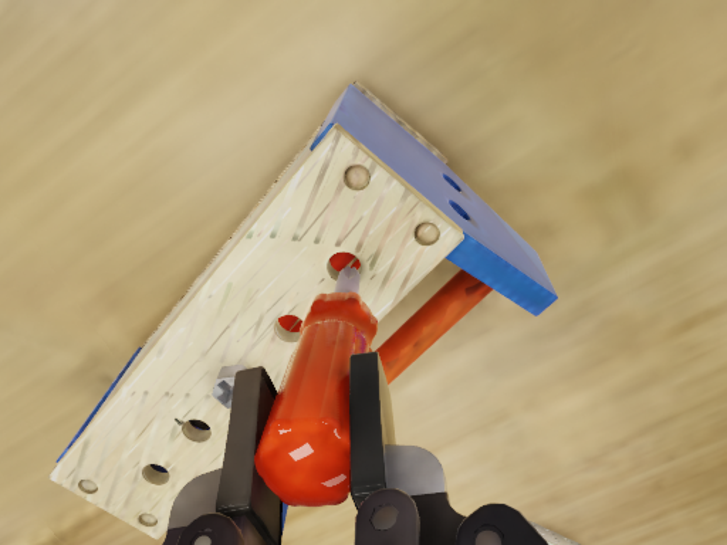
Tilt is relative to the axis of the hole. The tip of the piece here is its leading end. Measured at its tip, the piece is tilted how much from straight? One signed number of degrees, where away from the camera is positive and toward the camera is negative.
+7°
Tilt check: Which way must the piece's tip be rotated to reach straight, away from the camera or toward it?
The tip must be rotated 7° toward the camera.
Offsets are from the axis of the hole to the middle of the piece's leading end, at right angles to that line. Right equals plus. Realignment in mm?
-3 mm
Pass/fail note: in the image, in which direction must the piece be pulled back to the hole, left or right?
Left
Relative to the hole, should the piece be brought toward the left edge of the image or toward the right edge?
It should be brought toward the left edge.
